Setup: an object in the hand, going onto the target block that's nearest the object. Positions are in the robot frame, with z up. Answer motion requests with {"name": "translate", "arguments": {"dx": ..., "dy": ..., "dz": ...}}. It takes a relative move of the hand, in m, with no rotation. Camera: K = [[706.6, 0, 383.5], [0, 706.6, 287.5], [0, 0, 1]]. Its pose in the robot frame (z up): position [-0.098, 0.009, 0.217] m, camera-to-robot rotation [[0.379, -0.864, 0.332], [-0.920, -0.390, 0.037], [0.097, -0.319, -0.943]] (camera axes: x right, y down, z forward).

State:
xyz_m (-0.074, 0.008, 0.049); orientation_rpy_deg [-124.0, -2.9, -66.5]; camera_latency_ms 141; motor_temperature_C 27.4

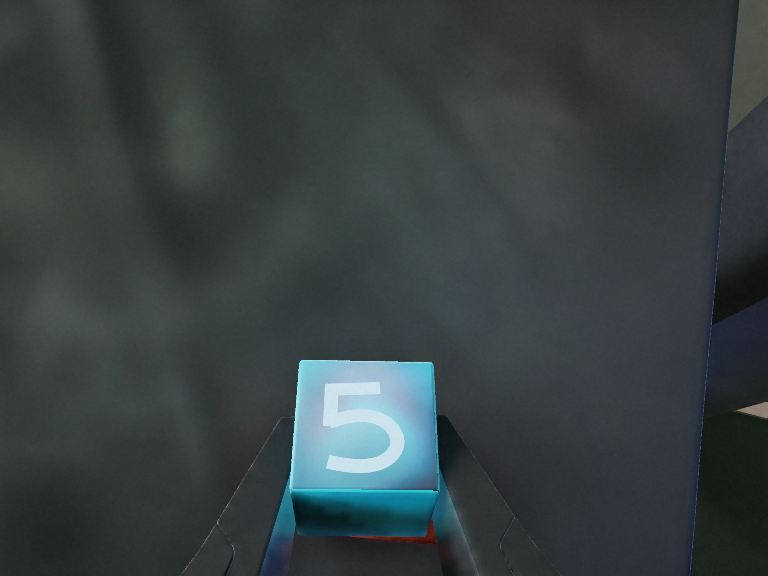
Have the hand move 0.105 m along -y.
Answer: {"name": "translate", "arguments": {"dx": 0.000, "dy": -0.105, "dz": 0.000}}

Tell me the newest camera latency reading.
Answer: 141 ms

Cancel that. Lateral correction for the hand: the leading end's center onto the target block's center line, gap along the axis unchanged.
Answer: {"name": "translate", "arguments": {"dx": 0.002, "dy": -0.006, "dz": 0.000}}
